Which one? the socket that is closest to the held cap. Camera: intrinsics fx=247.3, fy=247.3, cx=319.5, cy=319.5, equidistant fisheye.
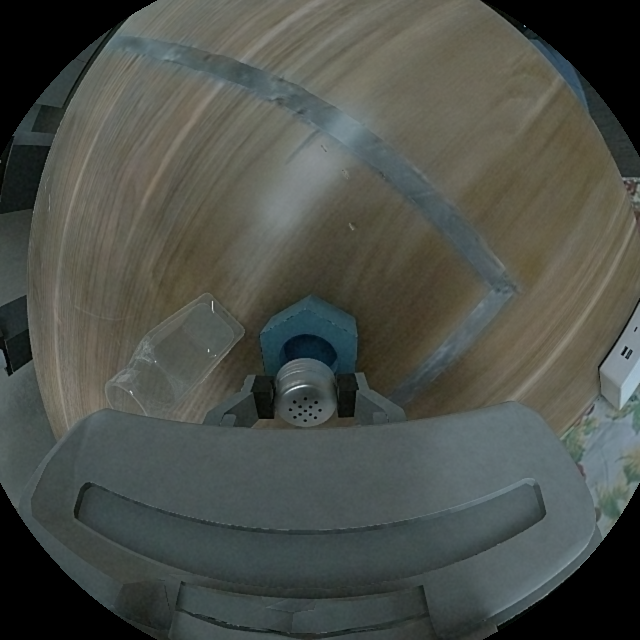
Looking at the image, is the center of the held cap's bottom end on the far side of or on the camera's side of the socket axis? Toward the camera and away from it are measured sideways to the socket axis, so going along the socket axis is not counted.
far side
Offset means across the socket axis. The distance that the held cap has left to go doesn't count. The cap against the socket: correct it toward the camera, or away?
toward the camera
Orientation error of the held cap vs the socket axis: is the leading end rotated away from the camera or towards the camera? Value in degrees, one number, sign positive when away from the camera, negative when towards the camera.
+2
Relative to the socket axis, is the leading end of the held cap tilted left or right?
left
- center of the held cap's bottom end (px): (305, 383)
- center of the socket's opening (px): (308, 361)
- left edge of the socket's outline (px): (279, 354)
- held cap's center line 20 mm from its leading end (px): (305, 407)
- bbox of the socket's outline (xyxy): [279, 334, 338, 384]
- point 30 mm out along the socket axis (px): (300, 393)
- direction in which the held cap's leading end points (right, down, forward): [-0.04, -0.36, 0.93]
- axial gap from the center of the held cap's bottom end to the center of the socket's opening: 10.1 mm
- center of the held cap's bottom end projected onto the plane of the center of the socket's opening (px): (307, 373)
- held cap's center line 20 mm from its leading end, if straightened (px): (300, 407)
